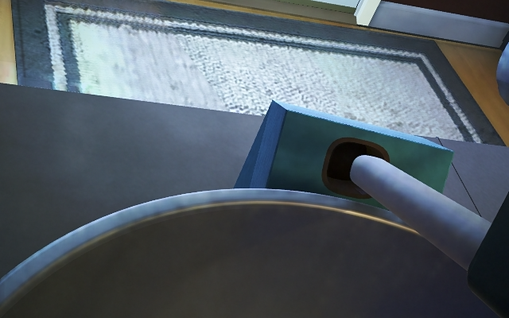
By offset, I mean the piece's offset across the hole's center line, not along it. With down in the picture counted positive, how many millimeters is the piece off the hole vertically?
-1.2 mm
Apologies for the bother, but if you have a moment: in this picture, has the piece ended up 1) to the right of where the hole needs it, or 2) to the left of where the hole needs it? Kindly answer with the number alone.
1
